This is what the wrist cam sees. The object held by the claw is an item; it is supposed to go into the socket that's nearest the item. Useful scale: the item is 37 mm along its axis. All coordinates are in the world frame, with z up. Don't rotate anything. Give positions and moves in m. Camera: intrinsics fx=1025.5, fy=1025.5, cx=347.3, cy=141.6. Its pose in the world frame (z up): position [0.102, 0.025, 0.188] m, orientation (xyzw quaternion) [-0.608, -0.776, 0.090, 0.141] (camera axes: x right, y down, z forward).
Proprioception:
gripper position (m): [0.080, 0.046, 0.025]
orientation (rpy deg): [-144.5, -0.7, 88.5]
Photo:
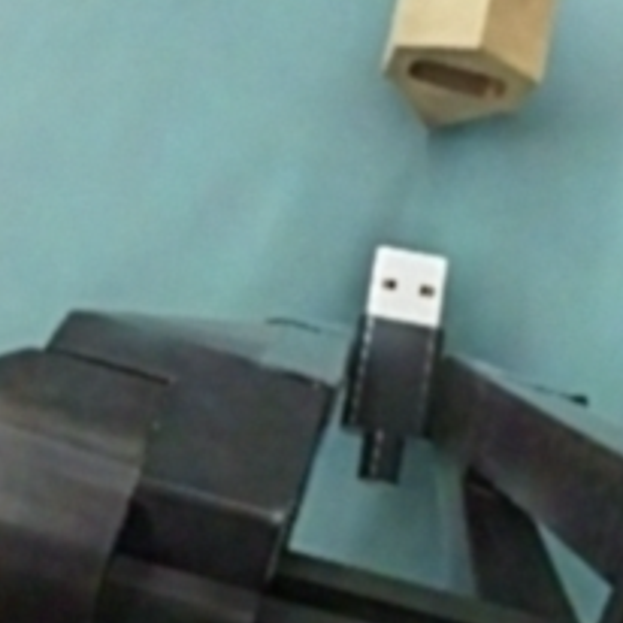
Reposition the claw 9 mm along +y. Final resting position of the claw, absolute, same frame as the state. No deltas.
[0.080, 0.055, 0.025]
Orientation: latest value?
[-144.5, -0.7, 88.5]
